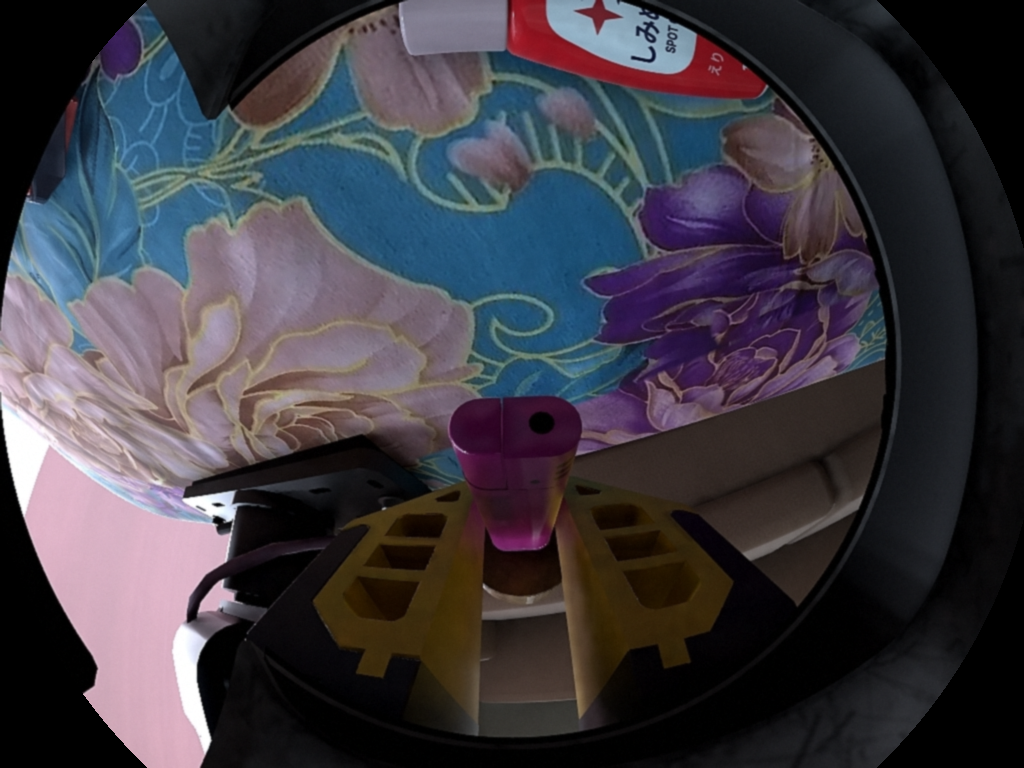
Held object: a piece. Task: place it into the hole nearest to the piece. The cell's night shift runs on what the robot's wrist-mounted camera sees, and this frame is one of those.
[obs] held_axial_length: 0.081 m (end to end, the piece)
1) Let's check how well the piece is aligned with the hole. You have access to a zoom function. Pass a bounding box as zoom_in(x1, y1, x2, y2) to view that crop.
zoom_in(450, 390, 640, 580)
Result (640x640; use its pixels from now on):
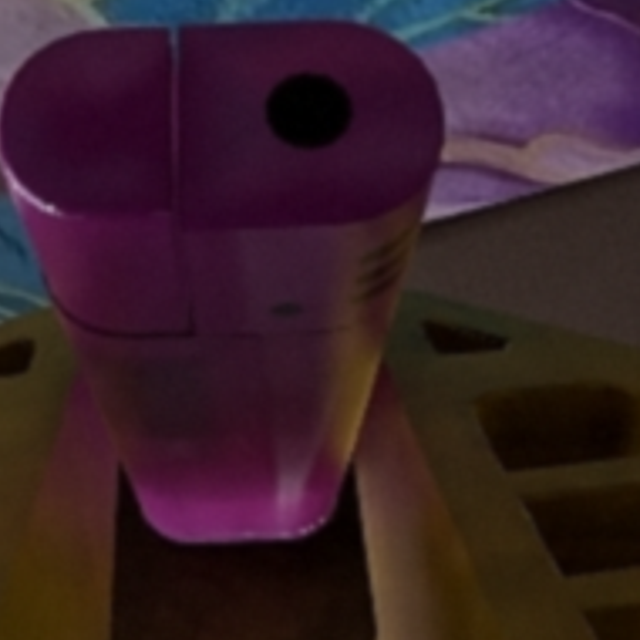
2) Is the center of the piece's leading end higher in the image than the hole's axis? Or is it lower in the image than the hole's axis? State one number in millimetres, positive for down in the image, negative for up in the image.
+0.4
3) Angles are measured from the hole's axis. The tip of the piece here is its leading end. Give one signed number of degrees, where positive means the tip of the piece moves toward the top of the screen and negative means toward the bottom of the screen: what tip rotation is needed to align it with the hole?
-3
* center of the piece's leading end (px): (238, 493)
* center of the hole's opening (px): (239, 497)
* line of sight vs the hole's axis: 15 degrees
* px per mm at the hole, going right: 9.6
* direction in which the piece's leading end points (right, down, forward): [0.03, 0.58, 0.81]
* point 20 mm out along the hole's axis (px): (237, 441)
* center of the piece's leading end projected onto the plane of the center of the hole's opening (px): (238, 501)
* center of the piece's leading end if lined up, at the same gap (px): (238, 490)
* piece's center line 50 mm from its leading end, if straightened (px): (234, 298)
